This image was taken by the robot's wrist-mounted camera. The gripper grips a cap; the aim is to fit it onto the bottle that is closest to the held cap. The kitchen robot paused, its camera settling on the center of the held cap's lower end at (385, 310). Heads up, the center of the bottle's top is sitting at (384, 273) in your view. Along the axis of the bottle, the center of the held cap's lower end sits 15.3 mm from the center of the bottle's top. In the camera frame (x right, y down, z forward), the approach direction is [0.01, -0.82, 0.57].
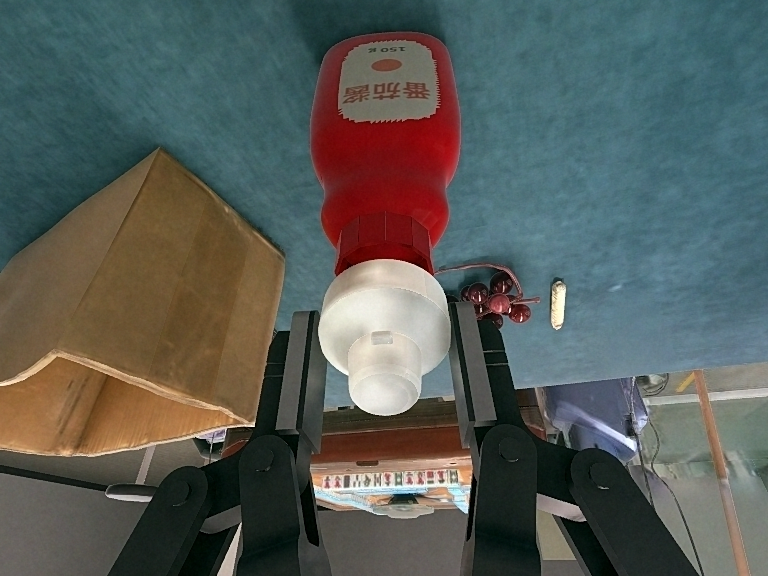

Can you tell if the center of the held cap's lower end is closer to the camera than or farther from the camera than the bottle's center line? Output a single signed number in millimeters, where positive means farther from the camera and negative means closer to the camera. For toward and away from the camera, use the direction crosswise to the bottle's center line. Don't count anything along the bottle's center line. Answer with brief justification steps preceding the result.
Leading end at (385, 310), bottle at (384, 273)
Gap along the axis ≈ 15.3 mm
Pushed straight on, it lands at (385, 273)
Its miss has a component of 0.1 px farther from the camera
Scale that way ≈ 1.68 px/mm
Offset = 0.1 / 1.68 = 0.1 mm
So: 0.1
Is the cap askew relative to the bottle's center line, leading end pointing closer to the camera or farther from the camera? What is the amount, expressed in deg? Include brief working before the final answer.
If it were straight, the cap would be seen about 58° from end-on
It's seen about 40° from end-on
Its back end leans 58 - 40 = 18° closer to the camera, so its leading end points farther from the camera
So: Farther, 18 deg
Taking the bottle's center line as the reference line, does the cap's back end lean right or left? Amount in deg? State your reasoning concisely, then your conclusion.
Leading end at (385, 310)
30 mm back along its center line: (384, 379)
If it were straight, that would be at (384, 396)
The difference has a component of 0.1 px right
At about 3.5 px/mm, that's 0.1 / 3.5 = 0.0 mm
Its back end leans asin(0.0 / 30) = 0° that way
So: 0 deg
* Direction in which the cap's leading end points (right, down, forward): [0.00, -0.60, 0.80]
